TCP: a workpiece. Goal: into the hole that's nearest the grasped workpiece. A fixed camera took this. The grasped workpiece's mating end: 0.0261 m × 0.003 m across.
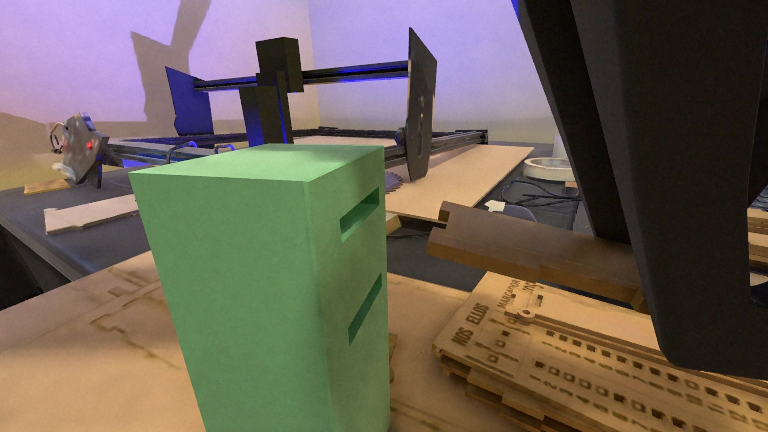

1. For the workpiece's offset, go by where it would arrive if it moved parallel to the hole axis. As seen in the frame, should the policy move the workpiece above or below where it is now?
Above
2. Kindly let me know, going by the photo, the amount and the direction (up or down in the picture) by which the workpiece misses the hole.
Down, 2 mm
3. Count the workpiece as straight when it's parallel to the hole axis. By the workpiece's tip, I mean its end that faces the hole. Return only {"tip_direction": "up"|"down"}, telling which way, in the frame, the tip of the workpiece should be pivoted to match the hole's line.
{"tip_direction": "down"}
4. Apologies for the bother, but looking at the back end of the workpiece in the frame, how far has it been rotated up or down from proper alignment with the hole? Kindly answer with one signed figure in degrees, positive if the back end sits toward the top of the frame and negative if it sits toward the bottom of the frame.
-10°
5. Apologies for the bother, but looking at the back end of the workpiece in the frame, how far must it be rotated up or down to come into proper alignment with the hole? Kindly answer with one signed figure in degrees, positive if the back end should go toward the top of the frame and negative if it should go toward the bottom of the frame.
+10°
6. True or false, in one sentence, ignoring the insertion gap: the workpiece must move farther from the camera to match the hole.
True, it must move farther from the camera.
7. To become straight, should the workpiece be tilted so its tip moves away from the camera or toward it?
It should be tilted so its tip moves away from the camera.
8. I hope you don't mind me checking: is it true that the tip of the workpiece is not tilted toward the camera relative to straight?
No
